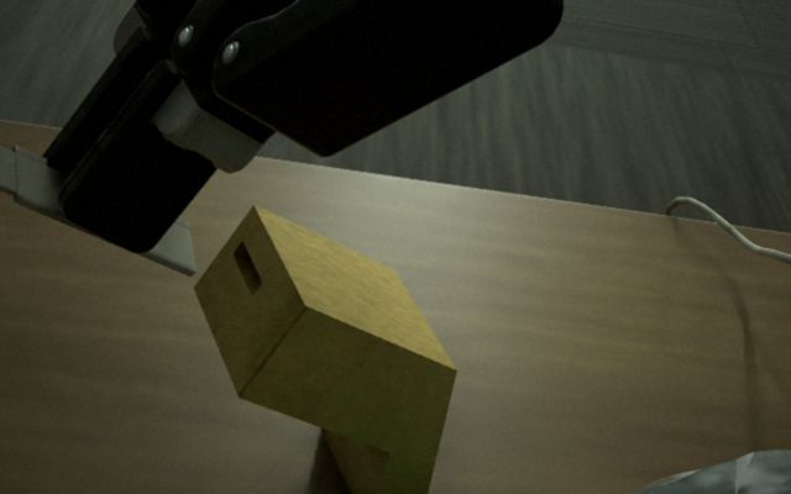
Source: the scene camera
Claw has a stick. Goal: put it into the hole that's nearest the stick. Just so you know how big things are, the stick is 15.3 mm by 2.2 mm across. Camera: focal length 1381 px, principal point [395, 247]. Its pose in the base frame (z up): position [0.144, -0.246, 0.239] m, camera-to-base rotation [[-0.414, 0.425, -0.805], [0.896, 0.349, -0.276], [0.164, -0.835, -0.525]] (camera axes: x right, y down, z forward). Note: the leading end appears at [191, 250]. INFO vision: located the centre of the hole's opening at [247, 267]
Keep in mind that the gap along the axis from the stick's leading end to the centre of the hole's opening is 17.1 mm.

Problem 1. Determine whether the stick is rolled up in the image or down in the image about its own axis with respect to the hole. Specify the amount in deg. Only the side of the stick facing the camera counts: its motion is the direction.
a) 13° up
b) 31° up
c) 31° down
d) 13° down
d
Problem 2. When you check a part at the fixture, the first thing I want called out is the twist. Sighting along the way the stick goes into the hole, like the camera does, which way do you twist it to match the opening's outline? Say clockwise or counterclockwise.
counterclockwise
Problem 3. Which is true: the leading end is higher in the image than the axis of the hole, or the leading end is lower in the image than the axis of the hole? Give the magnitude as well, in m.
Lower, 0.0014 m
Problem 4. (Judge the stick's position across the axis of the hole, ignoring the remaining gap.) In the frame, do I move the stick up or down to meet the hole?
up
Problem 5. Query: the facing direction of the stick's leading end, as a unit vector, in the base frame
[-0.63, 0.60, -0.49]
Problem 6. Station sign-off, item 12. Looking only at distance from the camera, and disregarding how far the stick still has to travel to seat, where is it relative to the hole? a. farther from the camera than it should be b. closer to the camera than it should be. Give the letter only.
b
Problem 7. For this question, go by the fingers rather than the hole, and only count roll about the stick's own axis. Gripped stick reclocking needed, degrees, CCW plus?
+15°
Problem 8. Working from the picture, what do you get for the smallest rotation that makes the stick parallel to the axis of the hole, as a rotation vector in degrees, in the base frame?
[1, 0, -1]
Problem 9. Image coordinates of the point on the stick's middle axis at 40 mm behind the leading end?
[30, 180]
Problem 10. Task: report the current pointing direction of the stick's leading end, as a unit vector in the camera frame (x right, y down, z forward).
[0.72, 0.35, 0.60]
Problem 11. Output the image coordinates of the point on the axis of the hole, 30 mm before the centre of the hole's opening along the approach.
[136, 220]
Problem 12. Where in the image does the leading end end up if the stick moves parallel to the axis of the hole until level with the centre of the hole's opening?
[253, 277]
